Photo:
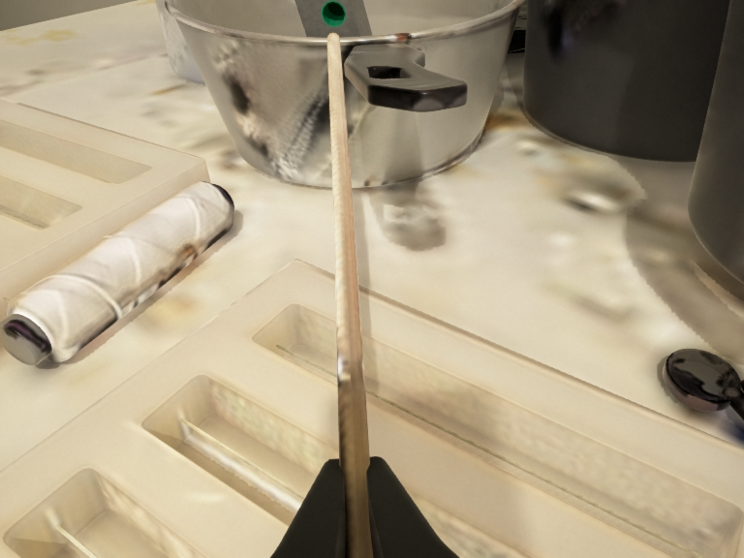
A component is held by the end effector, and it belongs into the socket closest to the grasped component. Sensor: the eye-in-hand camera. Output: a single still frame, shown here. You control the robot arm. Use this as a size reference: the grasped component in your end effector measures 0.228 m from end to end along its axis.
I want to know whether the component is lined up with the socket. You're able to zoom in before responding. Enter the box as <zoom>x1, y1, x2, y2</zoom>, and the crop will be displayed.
<zoom>290, 0, 390, 100</zoom>
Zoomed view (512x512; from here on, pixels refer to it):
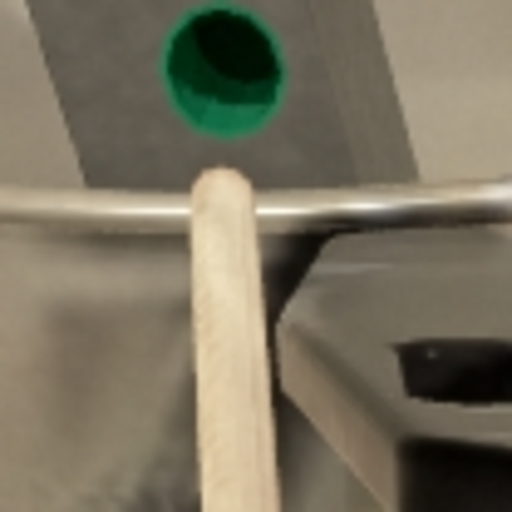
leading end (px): (222, 198)
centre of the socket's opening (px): (223, 71)
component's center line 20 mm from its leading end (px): (226, 295)
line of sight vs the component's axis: 19.8°
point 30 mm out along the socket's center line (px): (182, 159)
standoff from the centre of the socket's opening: 58.2 mm
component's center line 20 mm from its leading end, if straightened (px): (189, 275)
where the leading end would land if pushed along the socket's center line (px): (297, 19)
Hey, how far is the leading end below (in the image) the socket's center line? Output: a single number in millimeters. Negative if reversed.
-4.7
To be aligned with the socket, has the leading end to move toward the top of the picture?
no
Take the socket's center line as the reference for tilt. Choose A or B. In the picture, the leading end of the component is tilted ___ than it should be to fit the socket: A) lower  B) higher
B
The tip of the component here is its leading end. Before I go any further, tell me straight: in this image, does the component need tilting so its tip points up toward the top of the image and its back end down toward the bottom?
No
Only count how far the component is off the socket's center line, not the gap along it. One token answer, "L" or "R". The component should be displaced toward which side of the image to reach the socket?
L
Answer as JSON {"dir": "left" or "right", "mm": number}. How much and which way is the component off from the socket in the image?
{"dir": "right", "mm": 7.2}
